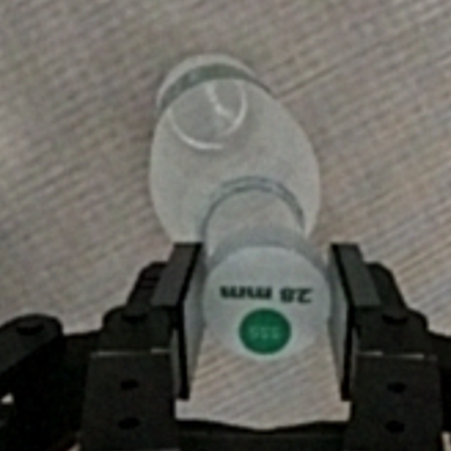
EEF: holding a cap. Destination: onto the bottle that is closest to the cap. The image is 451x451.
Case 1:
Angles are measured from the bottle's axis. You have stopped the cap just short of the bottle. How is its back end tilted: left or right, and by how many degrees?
Left, 8°
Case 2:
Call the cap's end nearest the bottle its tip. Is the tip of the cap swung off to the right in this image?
Yes.
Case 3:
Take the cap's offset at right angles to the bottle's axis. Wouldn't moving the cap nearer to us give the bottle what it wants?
Yes
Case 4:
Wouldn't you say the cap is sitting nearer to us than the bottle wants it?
No
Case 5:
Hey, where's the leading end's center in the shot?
(266, 282)
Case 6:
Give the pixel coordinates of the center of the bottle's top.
(257, 250)
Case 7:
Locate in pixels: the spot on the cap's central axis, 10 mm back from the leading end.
(265, 299)
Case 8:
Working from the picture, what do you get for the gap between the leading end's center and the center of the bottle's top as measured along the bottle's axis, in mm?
15.8 mm
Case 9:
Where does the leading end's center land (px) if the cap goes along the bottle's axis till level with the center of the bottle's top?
(257, 258)
